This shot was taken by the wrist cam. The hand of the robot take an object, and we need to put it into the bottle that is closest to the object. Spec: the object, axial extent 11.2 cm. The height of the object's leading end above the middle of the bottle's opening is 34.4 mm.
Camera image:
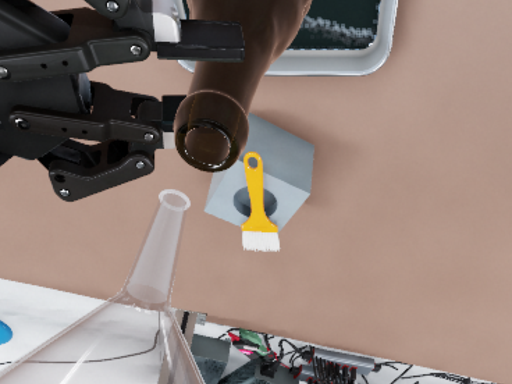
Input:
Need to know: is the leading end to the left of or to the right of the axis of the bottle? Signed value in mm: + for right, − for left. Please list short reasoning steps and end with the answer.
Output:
Leading end at [175, 198], bottle at [206, 147]
Gap along the axis ≈ 34.4 mm
Pushed straight in, it lands at [191, 141]
Its miss has a component of 16.0 px left
Scale that way ≈ 2.38 px/mm
Offset = 16.0 / 2.38 = 6.7 mm
So: -6.7
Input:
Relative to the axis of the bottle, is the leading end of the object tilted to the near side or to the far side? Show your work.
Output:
Leading end at [175, 198]
50 mm back along its center line: [140, 312]
If it were straight, that would be at [143, 304]
The difference has a component of 9.1 px to the far side
At about 1.45 px/mm, that's 9.1 / 1.45 = 6.3 mm
Its back end leans asin(6.3 / 50) = 7° that way, so its leading end points to the near side
So: near side
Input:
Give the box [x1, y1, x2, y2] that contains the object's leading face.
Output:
[159, 188, 190, 208]
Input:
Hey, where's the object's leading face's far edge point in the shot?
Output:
[172, 207]
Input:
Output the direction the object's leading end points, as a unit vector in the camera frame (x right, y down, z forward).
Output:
[0.15, -0.89, 0.44]
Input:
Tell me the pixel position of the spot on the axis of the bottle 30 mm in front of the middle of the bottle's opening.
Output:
[193, 196]
